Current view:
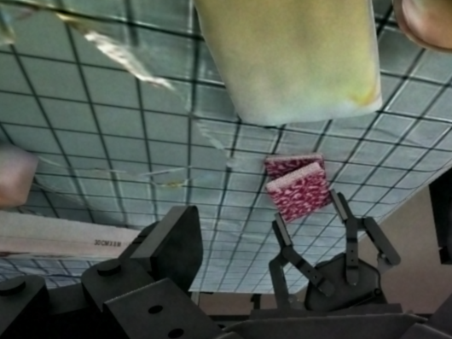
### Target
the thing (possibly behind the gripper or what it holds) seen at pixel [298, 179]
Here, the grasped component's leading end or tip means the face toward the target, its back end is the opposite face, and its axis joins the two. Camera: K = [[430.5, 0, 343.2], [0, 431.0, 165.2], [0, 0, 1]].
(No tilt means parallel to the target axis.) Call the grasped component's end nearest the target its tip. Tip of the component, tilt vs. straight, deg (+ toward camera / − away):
-4°
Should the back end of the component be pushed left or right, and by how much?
Left, 21°
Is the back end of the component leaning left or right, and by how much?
Right, 21°
